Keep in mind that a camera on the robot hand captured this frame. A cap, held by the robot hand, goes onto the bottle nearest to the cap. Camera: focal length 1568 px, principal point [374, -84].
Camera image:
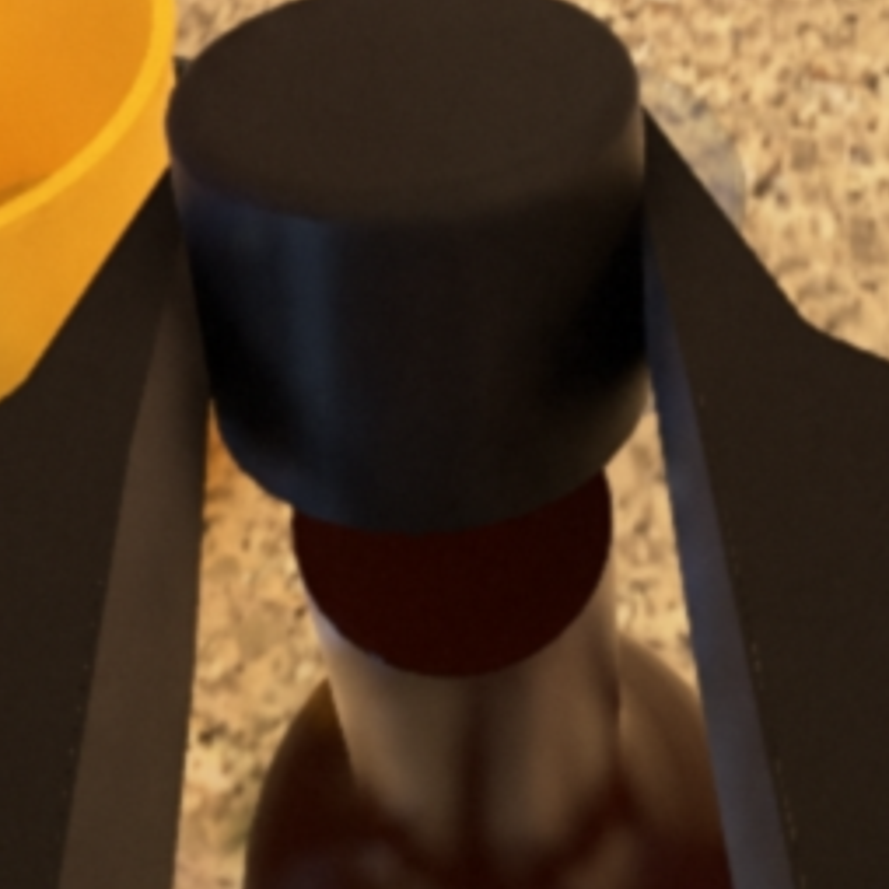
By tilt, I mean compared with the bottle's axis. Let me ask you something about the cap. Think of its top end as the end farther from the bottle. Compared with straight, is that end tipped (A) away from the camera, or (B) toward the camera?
A
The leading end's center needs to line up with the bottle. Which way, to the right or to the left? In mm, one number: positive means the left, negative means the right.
0.1
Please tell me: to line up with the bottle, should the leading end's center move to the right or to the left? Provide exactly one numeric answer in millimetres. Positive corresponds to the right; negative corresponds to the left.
-0.1
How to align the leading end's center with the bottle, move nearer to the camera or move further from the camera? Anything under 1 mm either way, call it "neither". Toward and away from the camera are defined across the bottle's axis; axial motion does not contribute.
Further
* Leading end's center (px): [429, 368]
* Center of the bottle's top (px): [449, 504]
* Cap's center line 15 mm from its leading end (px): [410, 189]
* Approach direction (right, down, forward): [0.10, 0.71, 0.70]
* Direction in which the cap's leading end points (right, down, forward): [0.10, 0.92, 0.39]
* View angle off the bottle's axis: 25°
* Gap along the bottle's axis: 30.3 mm
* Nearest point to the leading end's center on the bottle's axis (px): [420, 318]
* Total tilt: 22°
